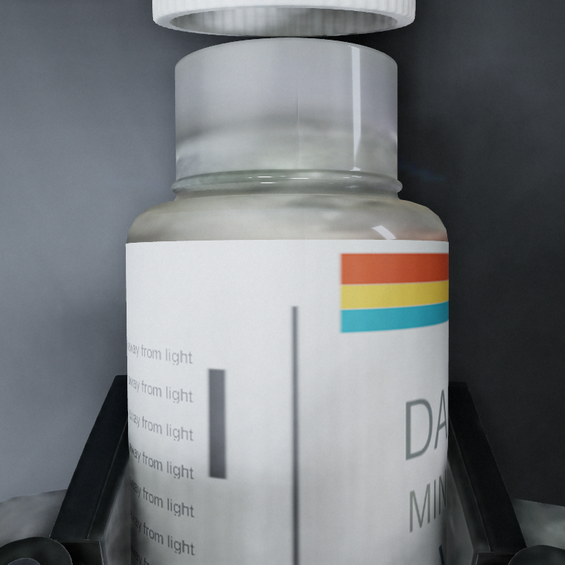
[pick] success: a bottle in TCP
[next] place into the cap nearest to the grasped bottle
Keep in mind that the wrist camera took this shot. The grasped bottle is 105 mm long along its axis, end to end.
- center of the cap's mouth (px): (283, 24)
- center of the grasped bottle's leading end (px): (286, 73)
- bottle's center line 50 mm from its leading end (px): (287, 387)
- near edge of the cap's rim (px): (283, 7)
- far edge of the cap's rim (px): (283, 36)
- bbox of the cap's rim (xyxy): [170, 7, 398, 36]
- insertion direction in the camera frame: [0.00, -0.97, -0.25]
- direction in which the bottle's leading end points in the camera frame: [-0.01, -1.00, -0.04]
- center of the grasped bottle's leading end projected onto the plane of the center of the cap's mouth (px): (286, 24)
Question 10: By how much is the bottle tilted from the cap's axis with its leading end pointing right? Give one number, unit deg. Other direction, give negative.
-0.3
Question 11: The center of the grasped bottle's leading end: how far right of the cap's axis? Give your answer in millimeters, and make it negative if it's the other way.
0.4
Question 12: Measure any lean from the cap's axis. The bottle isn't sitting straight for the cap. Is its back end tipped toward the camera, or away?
Toward
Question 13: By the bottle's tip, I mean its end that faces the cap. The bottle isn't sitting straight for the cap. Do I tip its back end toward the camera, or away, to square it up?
Away
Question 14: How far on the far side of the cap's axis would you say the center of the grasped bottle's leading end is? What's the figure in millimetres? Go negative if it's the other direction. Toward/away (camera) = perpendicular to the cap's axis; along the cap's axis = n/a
0.7
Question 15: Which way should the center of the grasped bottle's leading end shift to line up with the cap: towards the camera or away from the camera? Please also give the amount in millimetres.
towards, 0.7 mm
